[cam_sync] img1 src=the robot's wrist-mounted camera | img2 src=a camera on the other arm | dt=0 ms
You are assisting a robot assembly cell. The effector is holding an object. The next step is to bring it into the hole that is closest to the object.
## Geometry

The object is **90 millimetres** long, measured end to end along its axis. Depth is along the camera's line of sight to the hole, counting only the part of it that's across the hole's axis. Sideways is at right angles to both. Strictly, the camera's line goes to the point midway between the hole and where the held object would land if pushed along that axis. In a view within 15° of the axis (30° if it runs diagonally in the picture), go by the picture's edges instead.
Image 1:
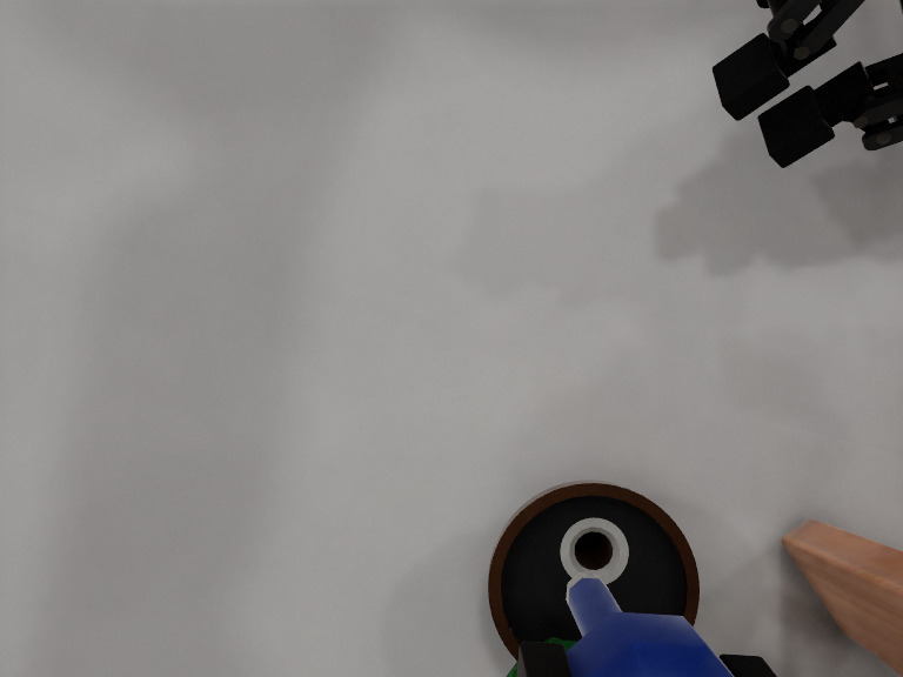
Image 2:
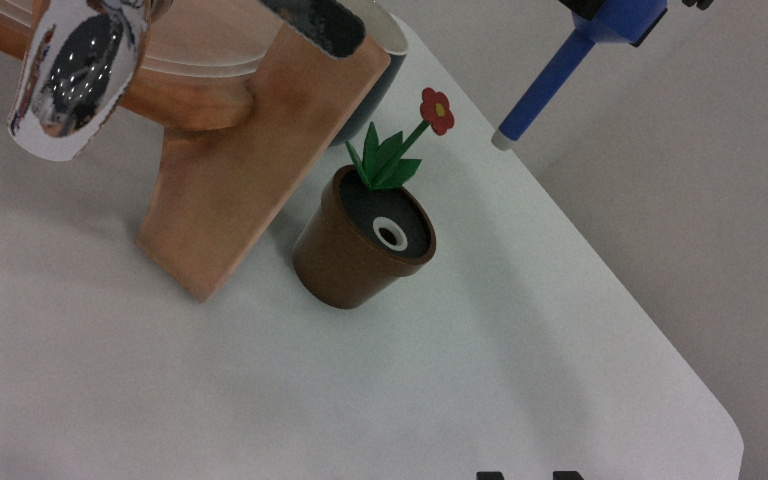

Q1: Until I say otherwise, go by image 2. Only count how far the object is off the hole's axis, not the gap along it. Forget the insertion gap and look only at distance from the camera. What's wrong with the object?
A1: Too far from the camera.

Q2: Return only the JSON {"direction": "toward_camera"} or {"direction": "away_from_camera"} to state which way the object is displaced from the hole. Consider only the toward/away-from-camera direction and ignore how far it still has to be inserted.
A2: {"direction": "away_from_camera"}

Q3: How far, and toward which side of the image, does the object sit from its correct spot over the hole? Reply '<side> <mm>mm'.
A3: right 7mm

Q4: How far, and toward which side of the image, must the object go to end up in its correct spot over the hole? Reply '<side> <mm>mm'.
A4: left 7mm

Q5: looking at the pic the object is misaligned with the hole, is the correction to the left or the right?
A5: to the left

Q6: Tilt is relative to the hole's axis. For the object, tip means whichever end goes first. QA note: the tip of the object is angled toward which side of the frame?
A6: Right

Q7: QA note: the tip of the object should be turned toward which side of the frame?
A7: Left

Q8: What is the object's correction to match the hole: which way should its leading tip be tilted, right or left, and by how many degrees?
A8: Left, 6.9 degrees
